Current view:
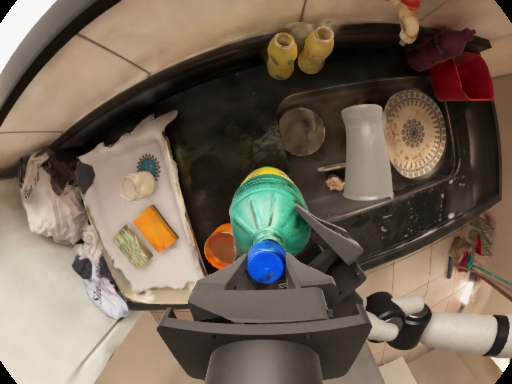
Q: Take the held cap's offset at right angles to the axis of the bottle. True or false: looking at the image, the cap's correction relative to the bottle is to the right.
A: True
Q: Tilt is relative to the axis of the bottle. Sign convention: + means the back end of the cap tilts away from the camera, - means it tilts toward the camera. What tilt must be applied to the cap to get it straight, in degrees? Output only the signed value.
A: +5.0
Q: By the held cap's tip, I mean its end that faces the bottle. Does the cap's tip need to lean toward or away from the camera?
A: It needs to lean toward the camera.
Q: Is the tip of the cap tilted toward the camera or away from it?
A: away
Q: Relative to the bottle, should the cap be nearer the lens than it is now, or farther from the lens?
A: Nearer
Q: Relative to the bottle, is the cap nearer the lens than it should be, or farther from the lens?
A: Farther
